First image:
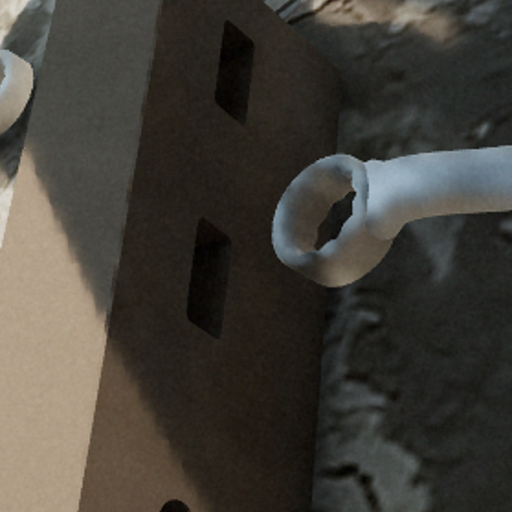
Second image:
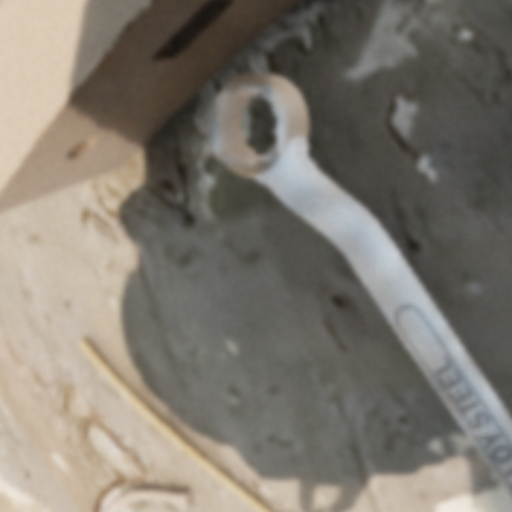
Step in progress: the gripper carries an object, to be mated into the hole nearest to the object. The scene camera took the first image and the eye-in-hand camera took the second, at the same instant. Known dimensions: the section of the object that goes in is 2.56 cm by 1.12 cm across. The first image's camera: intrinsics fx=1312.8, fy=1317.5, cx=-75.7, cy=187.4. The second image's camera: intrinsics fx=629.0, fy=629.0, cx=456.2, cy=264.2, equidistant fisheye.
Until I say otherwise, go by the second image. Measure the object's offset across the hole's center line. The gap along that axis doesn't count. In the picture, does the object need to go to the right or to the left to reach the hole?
It needs to go to the left.
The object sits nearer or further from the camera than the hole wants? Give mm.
Nearer, 1.9 mm.
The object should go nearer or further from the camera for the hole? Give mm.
Further, 1.9 mm.
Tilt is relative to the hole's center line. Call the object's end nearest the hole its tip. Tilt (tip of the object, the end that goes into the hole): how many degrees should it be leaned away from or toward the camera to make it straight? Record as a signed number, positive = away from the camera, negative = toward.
-7°
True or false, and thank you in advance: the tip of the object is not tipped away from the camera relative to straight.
False
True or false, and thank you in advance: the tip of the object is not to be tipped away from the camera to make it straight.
True
